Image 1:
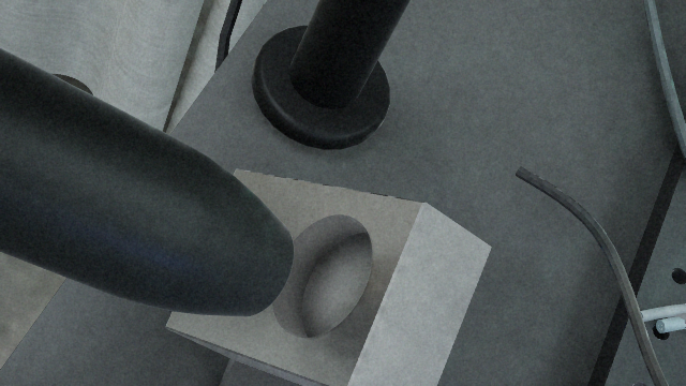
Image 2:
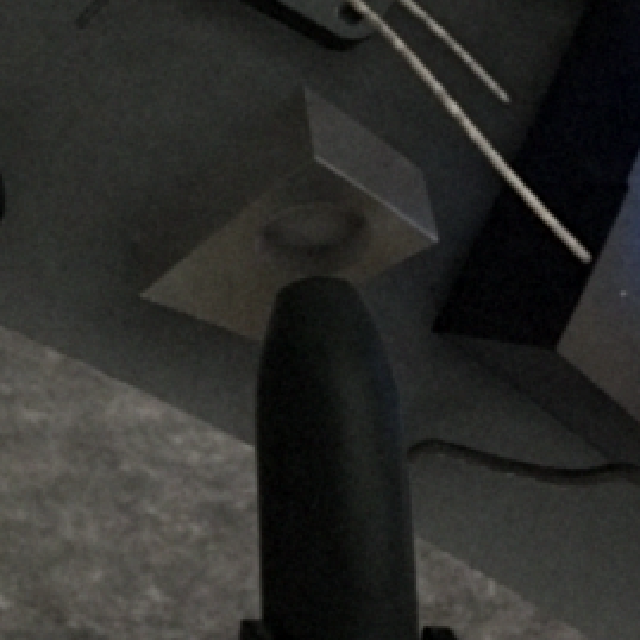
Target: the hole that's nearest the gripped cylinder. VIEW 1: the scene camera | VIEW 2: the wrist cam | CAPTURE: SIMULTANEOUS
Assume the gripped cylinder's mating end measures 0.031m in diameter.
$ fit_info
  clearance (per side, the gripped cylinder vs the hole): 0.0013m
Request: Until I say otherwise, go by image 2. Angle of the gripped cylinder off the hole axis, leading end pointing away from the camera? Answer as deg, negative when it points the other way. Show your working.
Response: Leading end at [317, 295]
50 mm back along its center line: [332, 466]
If it were straight, that would be at [332, 461]
The difference has a component of 4.8 px away from the camera
At about 1.33 px/mm, that's 4.8 / 1.33 = 3.6 mm
Its rear end leans asin(3.6 / 50) = 4° that way, so its leading end points towards the camera
Answer: -4
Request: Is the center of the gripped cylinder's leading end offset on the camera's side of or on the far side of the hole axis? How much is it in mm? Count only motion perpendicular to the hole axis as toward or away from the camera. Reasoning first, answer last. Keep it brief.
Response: Image 2: leading end at [317, 295], hole at [314, 241]
Image 1: leading end at [263, 270], hole at [320, 275]
Let g be the gap along the axis, d the offset away from image 2's camera, and s the offset to the right in image 2
s ≈ -0.9 mm
In image 2 it looks 15.1 mm out along the axis: 0.79 g + 0.62 d = 15.1
In image 1 it looks 6.0 mm across the axis (down is positive): 0.85 d + 0.52 s = 6.0
Solving: g = 13.1 mm, d = 7.6 mm
Answer: Far side, 7.6 mm
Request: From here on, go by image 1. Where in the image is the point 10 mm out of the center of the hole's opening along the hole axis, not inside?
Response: [294, 260]
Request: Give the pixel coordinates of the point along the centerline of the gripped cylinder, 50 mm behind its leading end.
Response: [98, 195]
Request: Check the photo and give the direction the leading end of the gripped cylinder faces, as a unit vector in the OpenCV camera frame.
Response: [0.70, 0.37, 0.61]
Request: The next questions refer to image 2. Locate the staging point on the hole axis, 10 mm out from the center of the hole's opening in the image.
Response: [317, 270]
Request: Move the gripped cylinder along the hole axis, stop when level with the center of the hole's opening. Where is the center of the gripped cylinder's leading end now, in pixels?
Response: [313, 257]
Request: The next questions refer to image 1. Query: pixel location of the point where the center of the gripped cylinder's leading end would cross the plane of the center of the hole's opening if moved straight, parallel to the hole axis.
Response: [298, 289]
